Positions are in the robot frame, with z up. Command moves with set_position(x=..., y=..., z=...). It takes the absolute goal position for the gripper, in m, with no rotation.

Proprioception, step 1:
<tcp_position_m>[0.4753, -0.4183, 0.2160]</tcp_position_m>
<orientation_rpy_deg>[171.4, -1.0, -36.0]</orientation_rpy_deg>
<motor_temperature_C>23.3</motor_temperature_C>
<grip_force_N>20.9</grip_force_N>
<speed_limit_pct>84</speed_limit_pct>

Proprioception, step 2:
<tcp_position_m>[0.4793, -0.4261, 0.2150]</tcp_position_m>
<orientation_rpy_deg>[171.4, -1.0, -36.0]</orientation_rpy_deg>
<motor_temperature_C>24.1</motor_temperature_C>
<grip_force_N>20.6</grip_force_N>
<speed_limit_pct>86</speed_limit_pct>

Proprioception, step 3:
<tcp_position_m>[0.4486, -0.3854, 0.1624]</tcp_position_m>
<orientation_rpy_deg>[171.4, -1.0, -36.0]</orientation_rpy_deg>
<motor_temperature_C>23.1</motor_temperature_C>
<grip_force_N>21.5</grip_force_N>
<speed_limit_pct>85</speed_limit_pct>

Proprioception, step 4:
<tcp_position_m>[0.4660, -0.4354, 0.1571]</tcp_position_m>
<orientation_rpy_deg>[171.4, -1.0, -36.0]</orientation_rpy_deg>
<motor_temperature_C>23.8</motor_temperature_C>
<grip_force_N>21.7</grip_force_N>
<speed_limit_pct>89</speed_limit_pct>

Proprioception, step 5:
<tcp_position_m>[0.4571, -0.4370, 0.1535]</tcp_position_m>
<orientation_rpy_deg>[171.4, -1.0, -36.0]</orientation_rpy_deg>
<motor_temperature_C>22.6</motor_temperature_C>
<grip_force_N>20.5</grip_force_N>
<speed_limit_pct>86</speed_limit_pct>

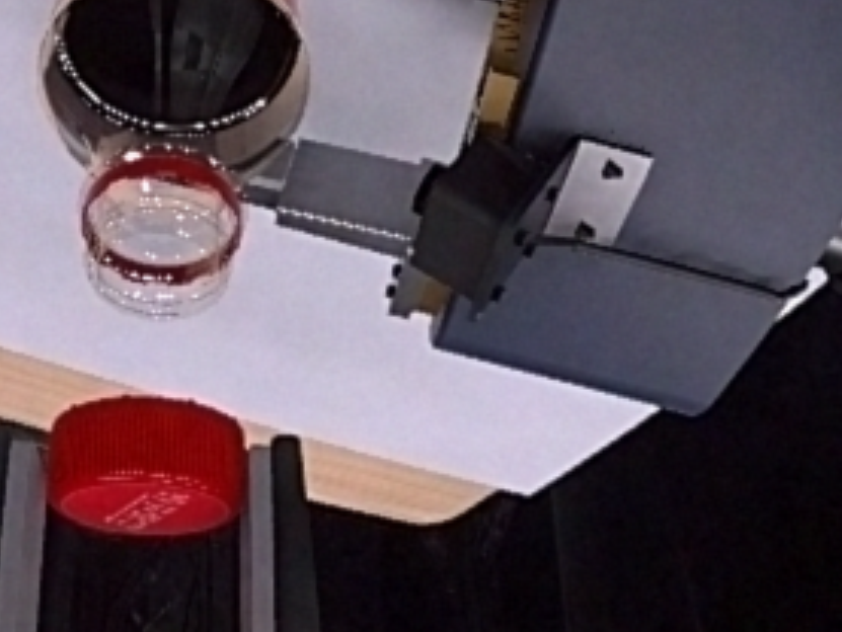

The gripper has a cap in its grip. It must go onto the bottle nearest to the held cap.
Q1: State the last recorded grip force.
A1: 20.5 N

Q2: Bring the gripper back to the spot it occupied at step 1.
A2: set_position(x=0.4753, y=-0.4183, z=0.2160)

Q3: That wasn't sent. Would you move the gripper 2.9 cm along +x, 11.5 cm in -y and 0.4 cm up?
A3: set_position(x=0.4861, y=-0.5520, z=0.1575)

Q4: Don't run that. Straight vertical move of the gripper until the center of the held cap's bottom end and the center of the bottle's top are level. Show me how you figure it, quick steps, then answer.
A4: Now at [0.4571, -0.4370, 0.1535]
Move by [0.0000, 0.0000, -0.0323]
x: 0.4571 + 0.0000 = 0.4571
y: -0.4370 + 0.0000 = -0.4370
z: 0.1535 - 0.0323 = 0.1212
So: set_position(x=0.4571, y=-0.4370, z=0.1212)
